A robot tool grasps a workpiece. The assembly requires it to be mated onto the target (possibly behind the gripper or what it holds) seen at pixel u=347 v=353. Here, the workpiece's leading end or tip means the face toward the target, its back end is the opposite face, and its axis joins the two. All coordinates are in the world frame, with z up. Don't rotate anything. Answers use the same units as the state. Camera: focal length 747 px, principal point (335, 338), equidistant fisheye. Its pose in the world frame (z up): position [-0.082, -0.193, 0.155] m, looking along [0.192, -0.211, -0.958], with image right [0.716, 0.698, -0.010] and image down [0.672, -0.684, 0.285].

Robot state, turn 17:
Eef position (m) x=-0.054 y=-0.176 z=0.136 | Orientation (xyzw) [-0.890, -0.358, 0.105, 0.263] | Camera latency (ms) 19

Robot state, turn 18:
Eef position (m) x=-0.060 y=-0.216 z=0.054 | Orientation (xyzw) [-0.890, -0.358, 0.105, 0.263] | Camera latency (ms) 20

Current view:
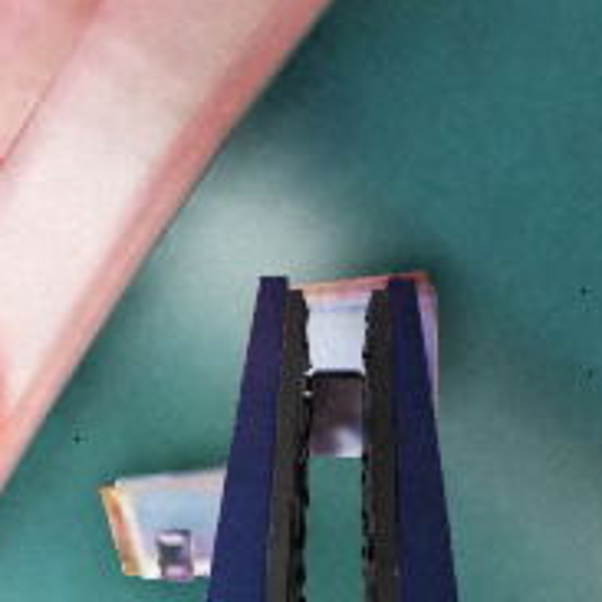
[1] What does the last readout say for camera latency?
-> 20 ms
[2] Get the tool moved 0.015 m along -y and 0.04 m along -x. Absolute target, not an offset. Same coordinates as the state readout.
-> x=-0.100 y=-0.231 z=0.054
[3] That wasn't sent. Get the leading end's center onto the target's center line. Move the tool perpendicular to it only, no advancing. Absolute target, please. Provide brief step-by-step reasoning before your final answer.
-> Now at x=-0.060 y=-0.216 z=0.054
Move by x=0.005 y=-0.002 z=0.000
x: -0.060 + 0.005 = -0.055
y: -0.216 - 0.002 = -0.218
z: 0.054 + 0.000 = 0.054
Answer: x=-0.055 y=-0.218 z=0.054
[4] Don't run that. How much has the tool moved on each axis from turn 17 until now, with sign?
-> x=-0.006 y=-0.040 z=-0.082
